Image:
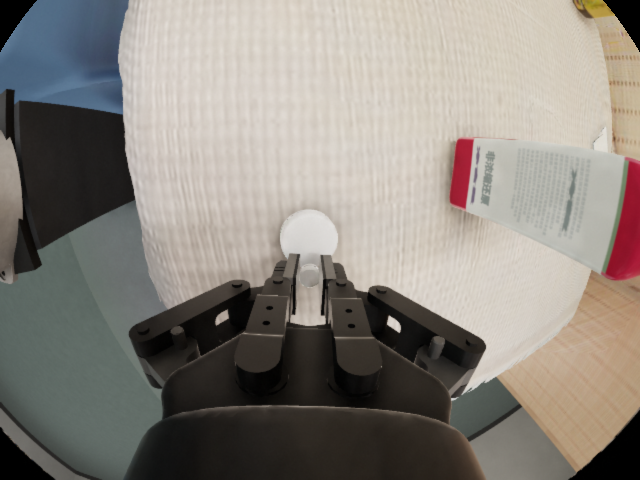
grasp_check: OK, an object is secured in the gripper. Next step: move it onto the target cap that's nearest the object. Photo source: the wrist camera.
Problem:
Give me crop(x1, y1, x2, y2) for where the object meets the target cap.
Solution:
crop(220, 190, 380, 350)
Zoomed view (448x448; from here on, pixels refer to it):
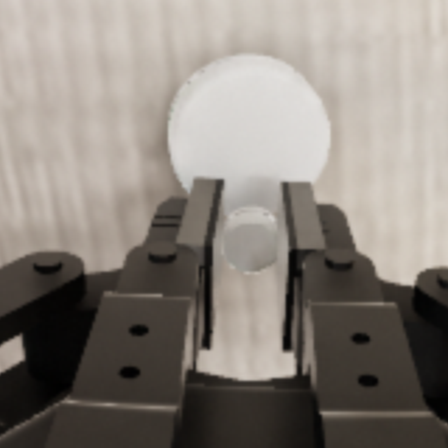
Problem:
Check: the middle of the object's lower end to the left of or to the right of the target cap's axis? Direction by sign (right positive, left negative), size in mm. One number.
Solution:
-7.9
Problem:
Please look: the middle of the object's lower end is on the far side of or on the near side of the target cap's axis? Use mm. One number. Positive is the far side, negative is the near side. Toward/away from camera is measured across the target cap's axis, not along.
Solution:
18.8
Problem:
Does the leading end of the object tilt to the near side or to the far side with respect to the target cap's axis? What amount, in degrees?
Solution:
13° to the far side
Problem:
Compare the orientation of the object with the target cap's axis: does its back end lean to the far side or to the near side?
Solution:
Near side
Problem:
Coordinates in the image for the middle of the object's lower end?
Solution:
(251,234)
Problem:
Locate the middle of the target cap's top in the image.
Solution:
(252,146)
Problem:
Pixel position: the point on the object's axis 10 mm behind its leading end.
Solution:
(250,248)
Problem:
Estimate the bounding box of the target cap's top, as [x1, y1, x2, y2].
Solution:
[172, 69, 330, 219]
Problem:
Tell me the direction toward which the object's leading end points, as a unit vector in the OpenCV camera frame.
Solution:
[-0.02, -0.17, 0.99]
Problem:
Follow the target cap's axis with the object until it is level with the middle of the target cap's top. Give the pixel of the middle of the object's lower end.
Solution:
(248,225)
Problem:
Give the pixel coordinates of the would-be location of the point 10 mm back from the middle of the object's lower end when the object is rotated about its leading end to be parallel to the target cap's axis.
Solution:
(258,254)
